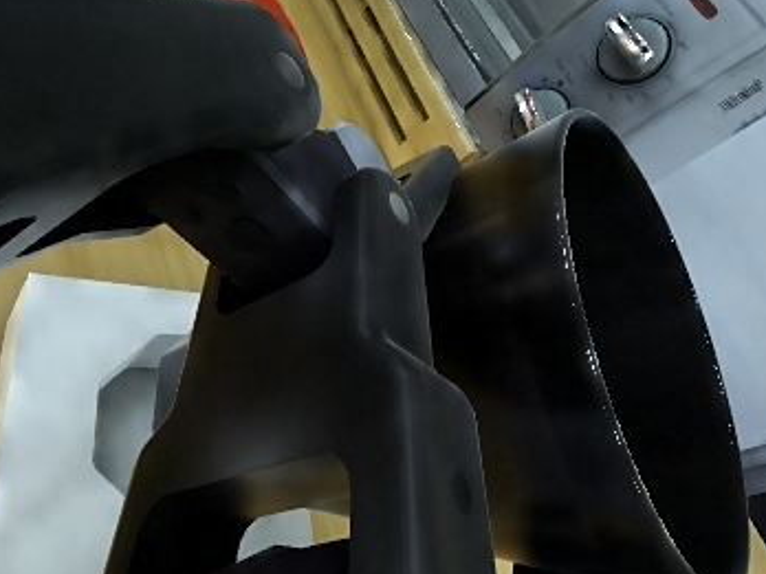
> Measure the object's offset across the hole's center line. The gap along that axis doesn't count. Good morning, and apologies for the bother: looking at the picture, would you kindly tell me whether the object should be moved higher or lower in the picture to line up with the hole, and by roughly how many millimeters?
Lower, by 6 mm
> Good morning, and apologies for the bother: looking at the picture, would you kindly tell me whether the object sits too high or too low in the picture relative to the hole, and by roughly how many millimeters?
Too high, by 6 mm
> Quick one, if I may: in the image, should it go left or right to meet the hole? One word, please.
left
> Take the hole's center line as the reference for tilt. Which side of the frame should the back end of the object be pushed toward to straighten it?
Left
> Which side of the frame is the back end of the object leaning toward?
Right
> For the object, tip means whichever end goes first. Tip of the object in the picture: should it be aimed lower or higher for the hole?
lower
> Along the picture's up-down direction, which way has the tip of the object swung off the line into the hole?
Upward
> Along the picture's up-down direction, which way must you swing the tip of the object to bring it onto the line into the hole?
Downward
